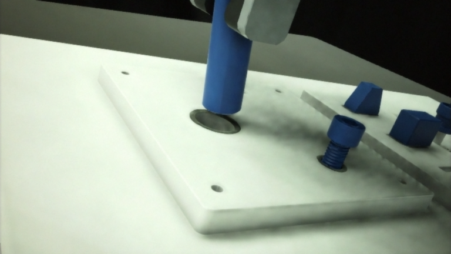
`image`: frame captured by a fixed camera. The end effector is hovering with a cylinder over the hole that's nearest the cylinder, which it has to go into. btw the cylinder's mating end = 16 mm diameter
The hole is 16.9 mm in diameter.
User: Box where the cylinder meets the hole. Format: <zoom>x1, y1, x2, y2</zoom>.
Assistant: <zoom>150, 10, 300, 160</zoom>
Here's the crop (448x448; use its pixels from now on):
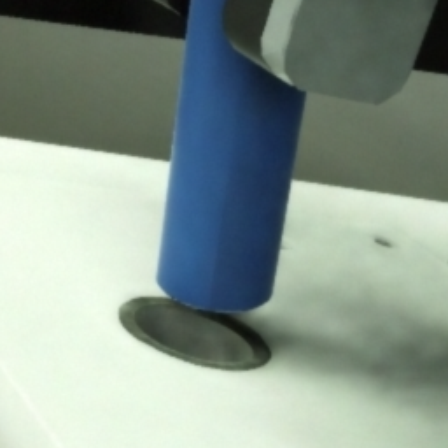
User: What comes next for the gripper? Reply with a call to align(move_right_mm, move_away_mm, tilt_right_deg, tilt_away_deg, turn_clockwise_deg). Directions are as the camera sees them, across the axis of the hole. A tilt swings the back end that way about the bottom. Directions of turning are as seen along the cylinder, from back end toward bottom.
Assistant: align(-0.6, -3.5, 9, 6, 0)
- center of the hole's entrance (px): [194, 332]
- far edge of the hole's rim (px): [201, 311]
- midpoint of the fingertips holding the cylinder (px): [238, 50]
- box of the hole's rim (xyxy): [133, 303, 254, 362]
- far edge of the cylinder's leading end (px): [220, 264]
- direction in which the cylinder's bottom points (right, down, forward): [-0.13, 0.88, 0.46]
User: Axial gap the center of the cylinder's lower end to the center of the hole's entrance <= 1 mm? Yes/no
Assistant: no
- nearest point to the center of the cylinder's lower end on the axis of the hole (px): [207, 294]
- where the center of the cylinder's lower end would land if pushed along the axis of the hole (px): [201, 324]
